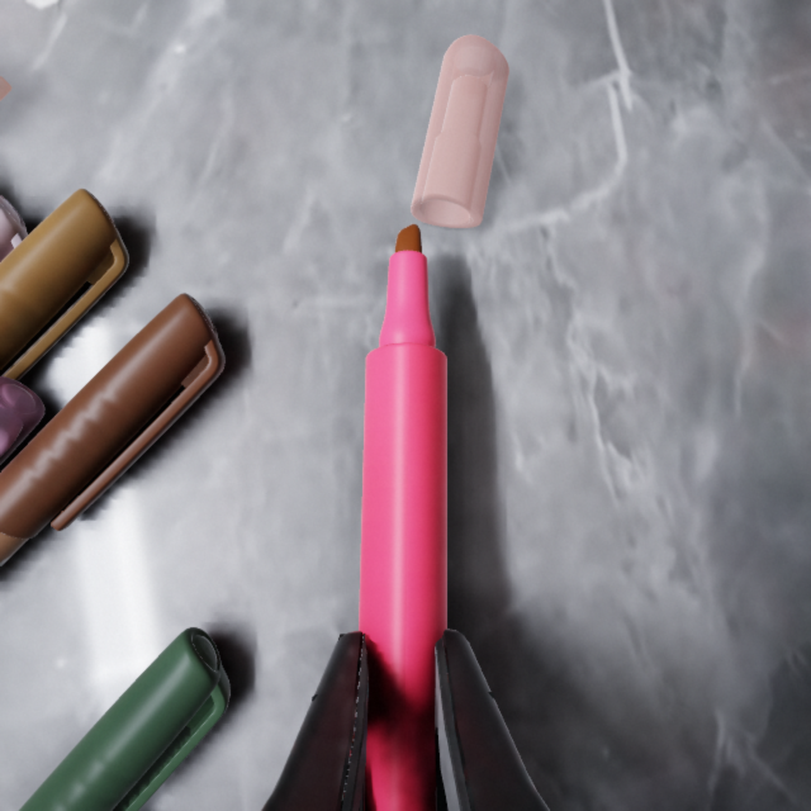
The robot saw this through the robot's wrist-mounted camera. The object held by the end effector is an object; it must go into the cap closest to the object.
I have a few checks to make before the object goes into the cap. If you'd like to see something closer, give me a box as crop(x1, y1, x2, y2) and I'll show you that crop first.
crop(220, 150, 520, 450)
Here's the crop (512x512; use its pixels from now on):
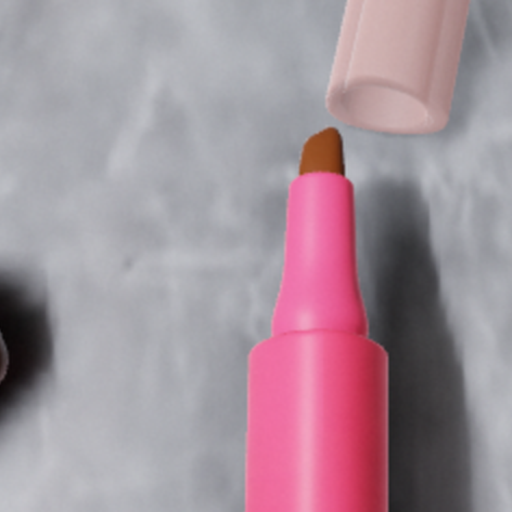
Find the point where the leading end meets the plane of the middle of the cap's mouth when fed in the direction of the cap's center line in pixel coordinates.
[339, 64]
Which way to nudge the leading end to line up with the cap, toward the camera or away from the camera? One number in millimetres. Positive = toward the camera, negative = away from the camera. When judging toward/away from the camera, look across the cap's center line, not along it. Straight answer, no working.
-9
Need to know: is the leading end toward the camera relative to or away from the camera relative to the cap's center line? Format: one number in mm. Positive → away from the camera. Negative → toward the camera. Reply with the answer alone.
-9
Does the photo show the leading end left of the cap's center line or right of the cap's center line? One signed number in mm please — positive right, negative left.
-6
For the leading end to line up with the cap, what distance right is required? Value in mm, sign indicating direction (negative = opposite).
6
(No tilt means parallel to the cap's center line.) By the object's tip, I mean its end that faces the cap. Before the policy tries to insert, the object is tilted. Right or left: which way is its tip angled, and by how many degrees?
Left, 10 degrees
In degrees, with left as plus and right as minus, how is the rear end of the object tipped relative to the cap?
-10°
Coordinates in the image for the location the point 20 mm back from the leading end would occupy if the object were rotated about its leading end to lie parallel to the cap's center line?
[291, 294]
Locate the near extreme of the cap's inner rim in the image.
[388, 89]
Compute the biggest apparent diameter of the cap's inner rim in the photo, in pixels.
85
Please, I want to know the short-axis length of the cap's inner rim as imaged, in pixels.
37
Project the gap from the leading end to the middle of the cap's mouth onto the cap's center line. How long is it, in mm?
8 mm
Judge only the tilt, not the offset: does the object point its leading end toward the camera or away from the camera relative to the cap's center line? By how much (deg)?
5° away
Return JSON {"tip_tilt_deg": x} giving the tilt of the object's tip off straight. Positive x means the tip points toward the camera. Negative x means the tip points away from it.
{"tip_tilt_deg": -5}
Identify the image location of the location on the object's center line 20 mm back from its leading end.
[324, 293]
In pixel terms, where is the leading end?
[326, 126]
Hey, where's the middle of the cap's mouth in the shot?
[383, 108]
